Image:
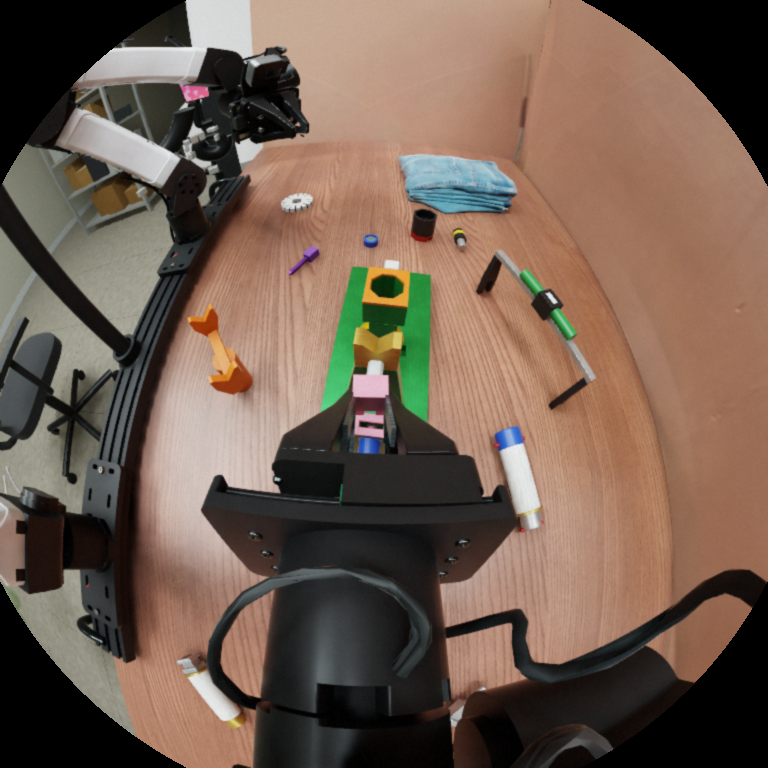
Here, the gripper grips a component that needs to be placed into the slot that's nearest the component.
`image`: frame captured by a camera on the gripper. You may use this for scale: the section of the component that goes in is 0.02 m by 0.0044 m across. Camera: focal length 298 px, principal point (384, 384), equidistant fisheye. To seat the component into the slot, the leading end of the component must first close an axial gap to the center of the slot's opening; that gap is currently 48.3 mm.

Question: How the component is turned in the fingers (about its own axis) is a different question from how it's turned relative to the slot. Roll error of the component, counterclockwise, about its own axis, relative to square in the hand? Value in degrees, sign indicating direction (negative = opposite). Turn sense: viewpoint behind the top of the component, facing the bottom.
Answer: 1
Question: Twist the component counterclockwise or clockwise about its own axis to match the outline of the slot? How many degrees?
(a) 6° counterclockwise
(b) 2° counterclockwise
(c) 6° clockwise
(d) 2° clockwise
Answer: c
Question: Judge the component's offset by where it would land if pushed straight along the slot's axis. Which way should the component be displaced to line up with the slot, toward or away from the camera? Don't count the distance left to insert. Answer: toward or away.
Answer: away
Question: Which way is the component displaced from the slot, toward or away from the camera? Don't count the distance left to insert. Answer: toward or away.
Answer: toward
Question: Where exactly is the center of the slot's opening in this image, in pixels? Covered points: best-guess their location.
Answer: (371, 425)
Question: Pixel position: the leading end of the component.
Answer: (369, 413)
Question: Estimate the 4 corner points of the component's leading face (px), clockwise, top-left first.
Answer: (355, 410), (383, 410), (383, 416), (355, 415)
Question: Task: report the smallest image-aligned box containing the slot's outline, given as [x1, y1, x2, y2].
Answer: [358, 420, 384, 429]
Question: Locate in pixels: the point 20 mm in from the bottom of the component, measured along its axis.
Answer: (370, 402)
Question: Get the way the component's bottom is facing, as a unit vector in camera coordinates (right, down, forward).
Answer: [-0.06, 0.43, 0.90]
